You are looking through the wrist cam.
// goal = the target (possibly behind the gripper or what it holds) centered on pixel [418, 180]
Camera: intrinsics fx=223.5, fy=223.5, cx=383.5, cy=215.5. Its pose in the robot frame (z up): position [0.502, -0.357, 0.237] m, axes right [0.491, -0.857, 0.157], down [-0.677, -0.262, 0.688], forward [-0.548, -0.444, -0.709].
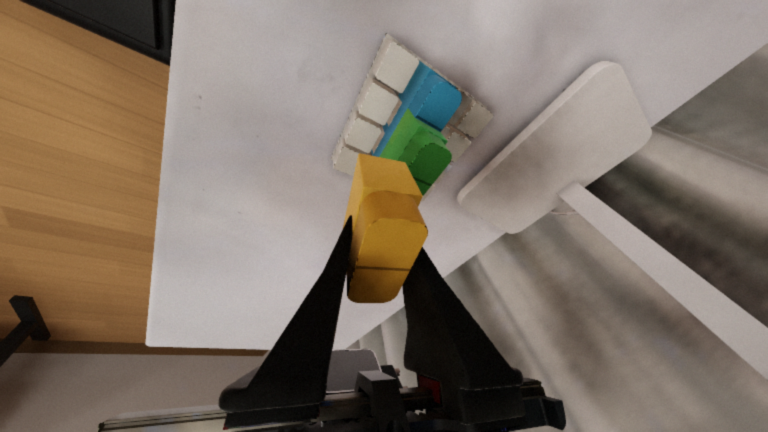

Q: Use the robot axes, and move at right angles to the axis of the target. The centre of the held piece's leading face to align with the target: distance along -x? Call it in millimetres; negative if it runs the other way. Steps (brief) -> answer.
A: Move right ≈ 36.7 mm, along [0.72, -0.69, 0.00]
Move to the far side ≈ 14.8 mm, along [-0.69, -0.72, 0.00]
x: 36.7 × 0.72 + 14.8 × -0.69 = 16.2 mm
So: -16.2
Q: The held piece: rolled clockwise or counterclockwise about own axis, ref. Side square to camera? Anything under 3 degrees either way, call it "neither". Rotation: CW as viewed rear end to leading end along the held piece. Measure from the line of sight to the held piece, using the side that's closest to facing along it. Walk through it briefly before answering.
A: Across its leading end, its midline runs from (349,197) to (391,203)
Square to the camera, that would run from (349,204) to (392,196)
So it's rolled about 22° clockwise
So: clockwise
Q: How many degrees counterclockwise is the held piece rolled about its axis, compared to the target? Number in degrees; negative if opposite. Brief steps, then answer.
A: Across its leading end, its midline runs from (349,197) to (391,203)
Matched to the target, that would run from (350,192) to (389,207)
So it's rolled about 14° counterclockwise
So: 14
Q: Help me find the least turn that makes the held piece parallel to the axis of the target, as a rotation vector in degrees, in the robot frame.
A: [3, -5, 0]
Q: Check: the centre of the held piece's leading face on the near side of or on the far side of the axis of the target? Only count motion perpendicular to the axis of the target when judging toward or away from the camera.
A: near side
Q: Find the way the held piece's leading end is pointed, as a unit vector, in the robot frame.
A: [-0.08, -0.06, -1.00]
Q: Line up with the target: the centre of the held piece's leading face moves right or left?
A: right
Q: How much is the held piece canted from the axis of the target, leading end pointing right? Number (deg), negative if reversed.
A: -1
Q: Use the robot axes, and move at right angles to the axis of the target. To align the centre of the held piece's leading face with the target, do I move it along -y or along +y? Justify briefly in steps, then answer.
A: Move right ≈ 36.7 mm, along [0.72, -0.69, 0.00]
Move to the far side ≈ 14.8 mm, along [-0.69, -0.72, 0.00]
y: 36.7 × -0.69 + 14.8 × -0.72 = -36.0 mm
So: -y
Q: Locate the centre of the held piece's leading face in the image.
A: (371,200)
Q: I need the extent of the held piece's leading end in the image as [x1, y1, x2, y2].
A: [341, 152, 406, 235]
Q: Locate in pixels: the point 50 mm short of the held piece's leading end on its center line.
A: (381,256)
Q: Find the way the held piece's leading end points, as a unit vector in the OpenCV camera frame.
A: [-0.15, -0.62, 0.77]
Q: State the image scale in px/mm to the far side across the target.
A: 1.0
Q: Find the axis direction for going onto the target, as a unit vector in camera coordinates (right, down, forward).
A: [-0.16, -0.69, 0.71]
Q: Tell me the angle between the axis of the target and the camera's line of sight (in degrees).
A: 39 degrees
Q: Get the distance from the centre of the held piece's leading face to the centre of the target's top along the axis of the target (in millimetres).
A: 22.9 mm
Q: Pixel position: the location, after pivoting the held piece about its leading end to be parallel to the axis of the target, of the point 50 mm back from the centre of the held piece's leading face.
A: (382,262)
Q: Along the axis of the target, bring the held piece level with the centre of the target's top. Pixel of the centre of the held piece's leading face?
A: (367,180)
